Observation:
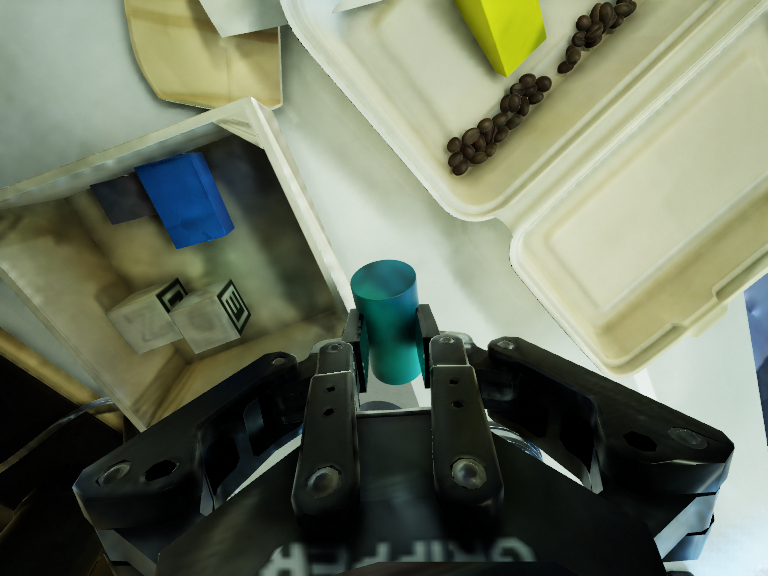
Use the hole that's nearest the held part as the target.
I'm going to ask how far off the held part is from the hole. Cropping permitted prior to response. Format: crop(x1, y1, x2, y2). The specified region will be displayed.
crop(320, 190, 600, 470)
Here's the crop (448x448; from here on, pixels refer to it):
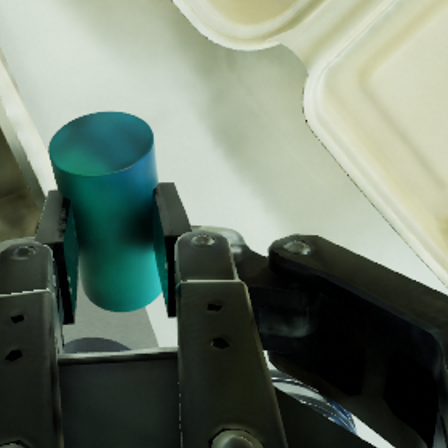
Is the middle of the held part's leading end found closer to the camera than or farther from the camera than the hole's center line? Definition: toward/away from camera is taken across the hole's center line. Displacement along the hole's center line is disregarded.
Farther
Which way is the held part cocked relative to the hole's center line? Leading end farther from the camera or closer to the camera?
Farther
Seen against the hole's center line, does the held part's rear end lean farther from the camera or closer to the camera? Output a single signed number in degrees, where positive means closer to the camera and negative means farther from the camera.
20
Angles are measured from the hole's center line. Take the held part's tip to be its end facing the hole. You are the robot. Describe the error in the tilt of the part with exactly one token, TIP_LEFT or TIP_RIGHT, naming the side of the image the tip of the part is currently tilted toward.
TIP_RIGHT
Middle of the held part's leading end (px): [124, 276]
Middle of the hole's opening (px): [99, 370]
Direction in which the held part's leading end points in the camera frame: [0.14, 0.78, 0.62]
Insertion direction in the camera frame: [-0.13, 0.93, 0.35]
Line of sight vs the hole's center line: 48°
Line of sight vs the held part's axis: 39°
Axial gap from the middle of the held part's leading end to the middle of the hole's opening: 36.5 mm
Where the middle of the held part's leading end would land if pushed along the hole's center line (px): [109, 361]
